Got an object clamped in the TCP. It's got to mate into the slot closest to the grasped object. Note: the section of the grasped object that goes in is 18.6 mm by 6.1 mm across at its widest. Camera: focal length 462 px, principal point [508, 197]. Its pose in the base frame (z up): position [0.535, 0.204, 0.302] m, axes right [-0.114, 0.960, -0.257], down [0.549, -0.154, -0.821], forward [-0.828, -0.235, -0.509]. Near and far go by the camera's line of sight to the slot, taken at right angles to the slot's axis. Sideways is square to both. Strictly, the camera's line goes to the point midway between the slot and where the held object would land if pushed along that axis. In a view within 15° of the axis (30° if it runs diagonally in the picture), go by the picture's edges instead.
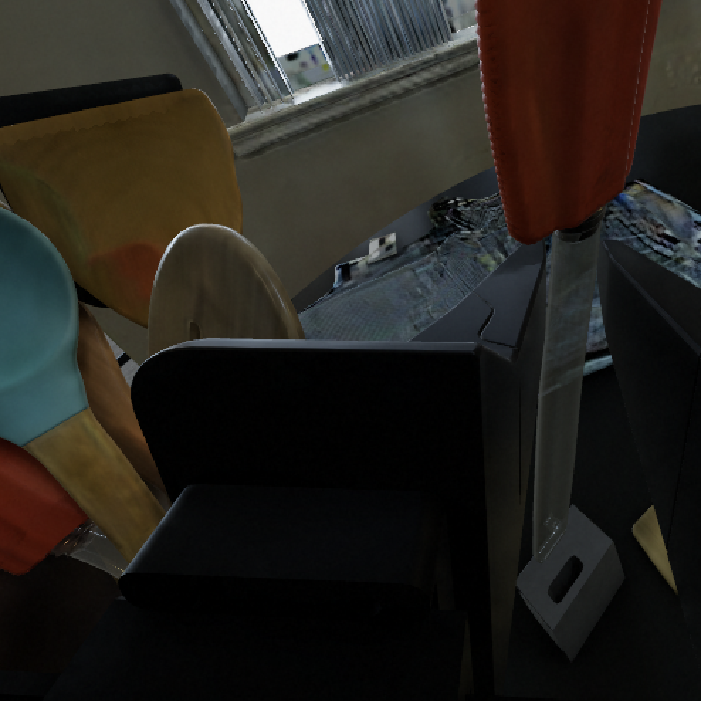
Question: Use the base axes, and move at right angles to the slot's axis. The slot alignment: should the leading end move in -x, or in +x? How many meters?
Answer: 0.000 m

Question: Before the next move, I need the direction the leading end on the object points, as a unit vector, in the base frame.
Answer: [-0.01, -0.24, -0.97]

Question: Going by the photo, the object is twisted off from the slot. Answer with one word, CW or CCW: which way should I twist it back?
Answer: CW

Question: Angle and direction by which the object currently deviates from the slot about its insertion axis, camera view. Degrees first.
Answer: 4° counterclockwise

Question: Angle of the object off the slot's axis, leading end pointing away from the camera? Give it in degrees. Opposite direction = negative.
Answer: 8

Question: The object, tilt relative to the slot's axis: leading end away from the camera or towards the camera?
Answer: Away

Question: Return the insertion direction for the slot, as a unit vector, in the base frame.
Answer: [0.00, 0.00, -1.00]

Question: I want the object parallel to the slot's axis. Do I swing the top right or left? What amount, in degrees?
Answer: Left, 12°

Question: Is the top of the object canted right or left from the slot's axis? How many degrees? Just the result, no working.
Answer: Right, 12°

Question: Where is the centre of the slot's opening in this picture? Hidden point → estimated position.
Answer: [565, 578]

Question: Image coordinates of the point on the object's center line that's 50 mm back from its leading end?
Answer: [554, 485]

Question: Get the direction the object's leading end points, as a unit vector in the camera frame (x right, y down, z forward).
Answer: [0.02, 0.83, 0.56]

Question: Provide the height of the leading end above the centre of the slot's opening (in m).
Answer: 0.036 m

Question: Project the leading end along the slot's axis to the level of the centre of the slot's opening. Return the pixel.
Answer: [566, 577]
